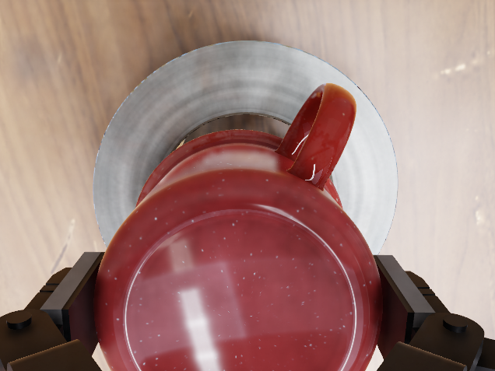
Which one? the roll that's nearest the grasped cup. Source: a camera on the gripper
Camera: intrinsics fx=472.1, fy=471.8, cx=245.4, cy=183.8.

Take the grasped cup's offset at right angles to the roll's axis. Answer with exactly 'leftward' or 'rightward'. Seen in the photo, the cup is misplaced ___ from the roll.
leftward
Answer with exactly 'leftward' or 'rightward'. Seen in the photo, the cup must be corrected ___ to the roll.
rightward
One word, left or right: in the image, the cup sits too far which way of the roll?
left
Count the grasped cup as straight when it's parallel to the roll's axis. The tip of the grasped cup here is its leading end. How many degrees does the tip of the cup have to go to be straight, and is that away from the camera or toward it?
4°, toward the camera
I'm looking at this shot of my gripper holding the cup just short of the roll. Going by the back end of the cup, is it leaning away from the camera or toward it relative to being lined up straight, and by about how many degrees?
Toward the camera, 4°
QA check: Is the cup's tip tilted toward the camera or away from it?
The tip is tilted 4° away from the camera.
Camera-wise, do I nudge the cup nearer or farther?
nearer
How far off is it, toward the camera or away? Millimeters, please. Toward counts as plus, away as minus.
-10.7 mm
